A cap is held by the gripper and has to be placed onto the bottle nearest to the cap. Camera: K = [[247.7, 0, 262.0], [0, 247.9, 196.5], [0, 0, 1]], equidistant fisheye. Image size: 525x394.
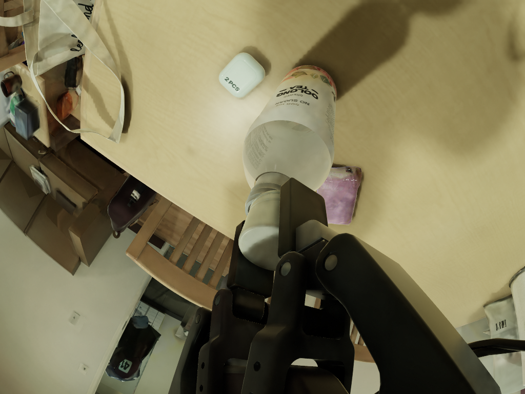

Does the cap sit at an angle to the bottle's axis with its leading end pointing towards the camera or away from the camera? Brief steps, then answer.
If it were straight, the cap would be seen about 49° from end-on
It's seen about 43° from end-on
Its back end leans 49 - 43 = 6° towards the camera, so its leading end points away from the camera
=> away

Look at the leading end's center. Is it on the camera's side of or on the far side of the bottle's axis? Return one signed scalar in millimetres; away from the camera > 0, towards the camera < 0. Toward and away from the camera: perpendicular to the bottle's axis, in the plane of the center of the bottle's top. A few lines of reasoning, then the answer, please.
Leading end at (281, 215), bottle at (267, 215)
Gap along the axis ≈ 4.9 mm
Pushed straight on, it lands at (283, 208)
Its miss has a component of 10.8 px towards the camera
Scale that way ≈ 1.25 px/mm
Offset = 10.8 / 1.25 = 8.6 mm
=> -8.6

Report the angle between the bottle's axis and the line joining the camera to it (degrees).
50

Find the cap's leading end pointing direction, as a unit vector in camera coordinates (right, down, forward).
[0.23, -0.60, 0.76]

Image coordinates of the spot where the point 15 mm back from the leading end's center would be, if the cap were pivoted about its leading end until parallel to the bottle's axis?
(274, 239)

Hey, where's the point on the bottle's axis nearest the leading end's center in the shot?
(264, 221)

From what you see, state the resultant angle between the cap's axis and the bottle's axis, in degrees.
6
